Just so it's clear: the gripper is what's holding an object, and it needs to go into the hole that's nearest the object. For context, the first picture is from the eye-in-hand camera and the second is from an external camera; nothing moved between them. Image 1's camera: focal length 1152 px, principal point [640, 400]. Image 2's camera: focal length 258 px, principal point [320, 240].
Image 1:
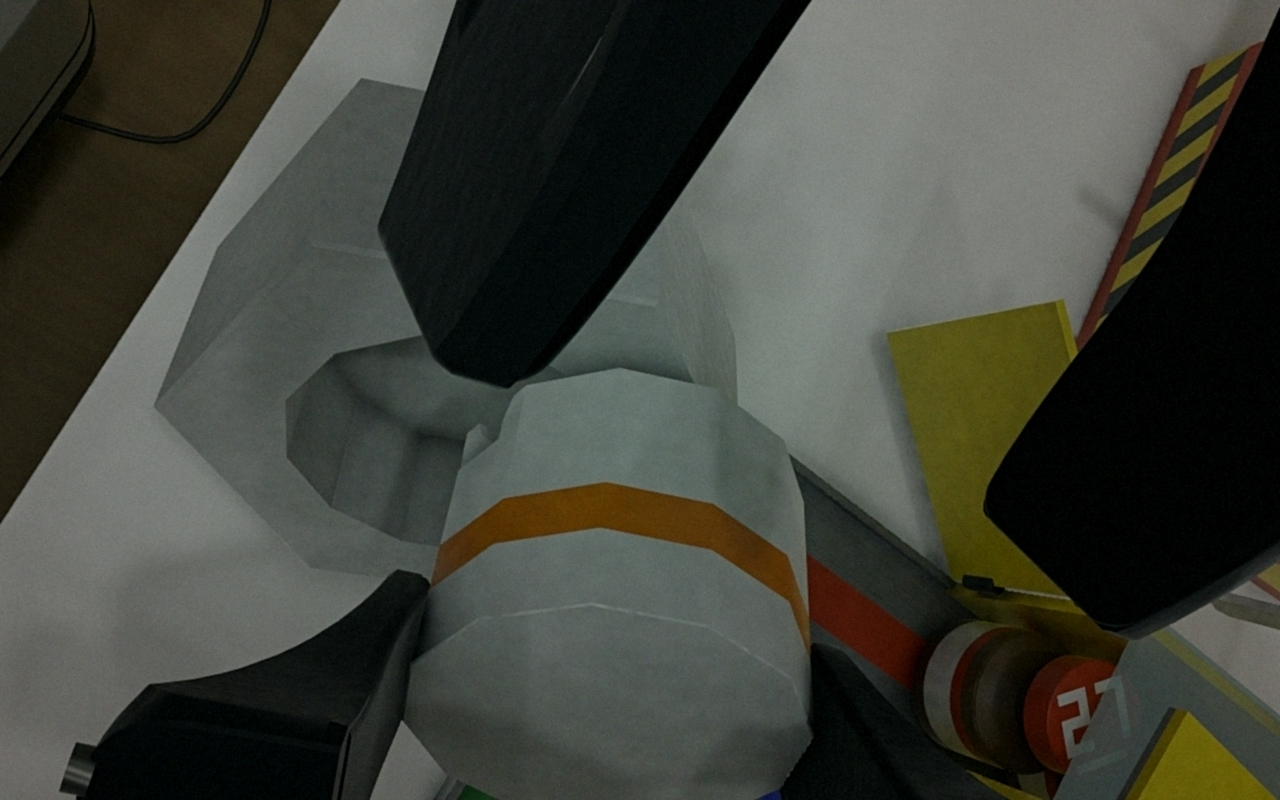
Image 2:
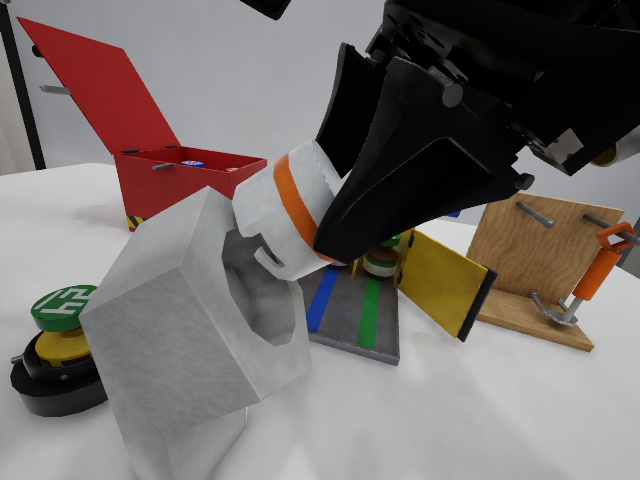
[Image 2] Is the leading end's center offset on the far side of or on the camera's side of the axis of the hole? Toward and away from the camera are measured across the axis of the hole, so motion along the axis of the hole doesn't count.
far side

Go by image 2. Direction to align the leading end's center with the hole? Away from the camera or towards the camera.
towards

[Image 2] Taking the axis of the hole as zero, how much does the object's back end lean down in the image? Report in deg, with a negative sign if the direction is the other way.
-1.8

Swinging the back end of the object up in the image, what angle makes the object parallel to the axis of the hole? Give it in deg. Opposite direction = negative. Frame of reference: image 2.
-1.8

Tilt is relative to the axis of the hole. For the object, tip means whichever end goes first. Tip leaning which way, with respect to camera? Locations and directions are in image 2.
Away from the camera.

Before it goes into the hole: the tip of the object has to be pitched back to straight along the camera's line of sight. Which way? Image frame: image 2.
Toward the lens
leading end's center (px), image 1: [628, 496]
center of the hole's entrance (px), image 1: [457, 456]
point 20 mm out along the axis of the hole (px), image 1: [443, 544]
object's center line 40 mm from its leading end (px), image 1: [609, 683]
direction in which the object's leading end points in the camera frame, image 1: [0.07, -0.69, 0.72]
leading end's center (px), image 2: [270, 231]
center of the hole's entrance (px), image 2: [264, 282]
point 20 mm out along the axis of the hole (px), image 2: [298, 267]
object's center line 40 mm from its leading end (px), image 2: [328, 199]
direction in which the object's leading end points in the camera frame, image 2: [-0.86, 0.44, 0.27]
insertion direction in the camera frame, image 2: [-0.89, 0.42, 0.17]
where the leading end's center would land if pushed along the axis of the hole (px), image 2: [259, 237]
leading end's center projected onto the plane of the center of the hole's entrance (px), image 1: [629, 464]
